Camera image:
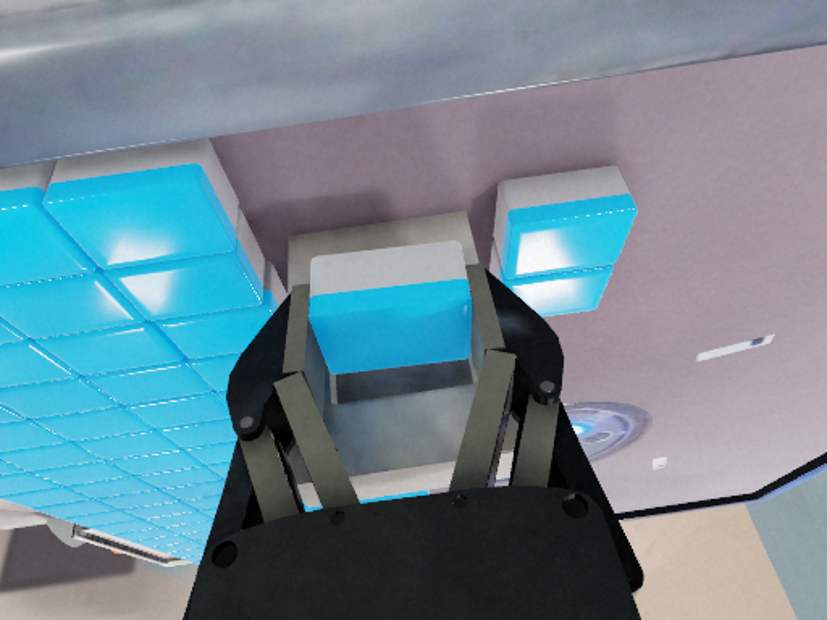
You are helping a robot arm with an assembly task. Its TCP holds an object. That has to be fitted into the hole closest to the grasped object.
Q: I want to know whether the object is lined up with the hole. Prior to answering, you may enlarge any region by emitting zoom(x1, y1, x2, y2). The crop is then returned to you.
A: zoom(200, 180, 510, 490)
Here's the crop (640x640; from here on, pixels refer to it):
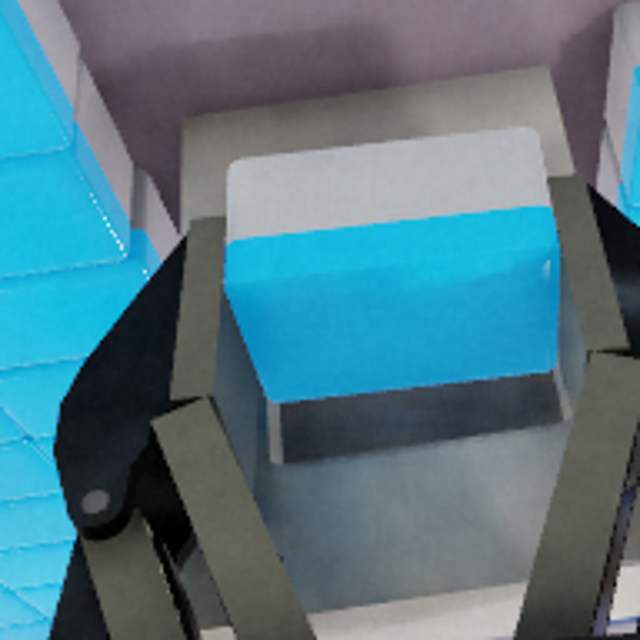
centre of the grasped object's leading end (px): (407, 328)
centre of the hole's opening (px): (412, 372)
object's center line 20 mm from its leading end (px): (396, 262)
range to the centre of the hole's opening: 19.8 cm
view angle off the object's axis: 34°
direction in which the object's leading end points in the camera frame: [0.07, 0.60, 0.80]
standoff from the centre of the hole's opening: 2 mm
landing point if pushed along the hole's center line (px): (408, 334)
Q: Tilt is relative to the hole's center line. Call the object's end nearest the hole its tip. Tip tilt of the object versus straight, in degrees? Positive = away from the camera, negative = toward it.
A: -3°
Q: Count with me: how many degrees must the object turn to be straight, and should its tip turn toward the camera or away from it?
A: 3 degrees, away from the camera.
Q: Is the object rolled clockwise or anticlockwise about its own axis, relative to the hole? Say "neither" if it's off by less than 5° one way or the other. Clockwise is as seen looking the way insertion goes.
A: neither
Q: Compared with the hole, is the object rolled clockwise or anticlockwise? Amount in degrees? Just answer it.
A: 2° clockwise
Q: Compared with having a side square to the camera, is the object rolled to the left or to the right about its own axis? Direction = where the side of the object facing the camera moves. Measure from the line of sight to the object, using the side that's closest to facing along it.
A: left
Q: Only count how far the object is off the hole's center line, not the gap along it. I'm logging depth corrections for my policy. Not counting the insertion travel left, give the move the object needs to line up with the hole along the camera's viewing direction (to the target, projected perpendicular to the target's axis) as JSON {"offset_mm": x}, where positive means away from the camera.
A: {"offset_mm": -8}
